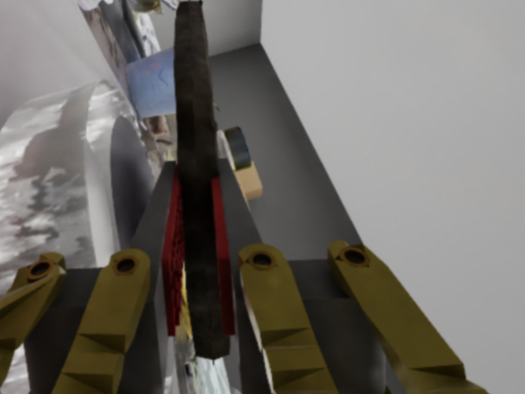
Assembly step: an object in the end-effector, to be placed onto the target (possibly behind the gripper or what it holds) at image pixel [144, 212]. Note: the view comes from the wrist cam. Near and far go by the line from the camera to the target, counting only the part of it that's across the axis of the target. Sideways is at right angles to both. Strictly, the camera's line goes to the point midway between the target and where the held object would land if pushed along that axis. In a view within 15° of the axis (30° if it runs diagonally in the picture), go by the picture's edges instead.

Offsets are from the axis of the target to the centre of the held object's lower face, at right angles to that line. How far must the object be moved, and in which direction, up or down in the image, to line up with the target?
24.6 mm down
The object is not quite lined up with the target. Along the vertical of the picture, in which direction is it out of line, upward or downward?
Upward
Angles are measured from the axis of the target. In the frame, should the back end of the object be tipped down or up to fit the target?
up
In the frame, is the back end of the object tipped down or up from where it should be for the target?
down
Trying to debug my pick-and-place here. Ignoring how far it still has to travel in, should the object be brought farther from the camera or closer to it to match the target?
Farther
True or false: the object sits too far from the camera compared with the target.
False
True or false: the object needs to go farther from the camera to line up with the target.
True
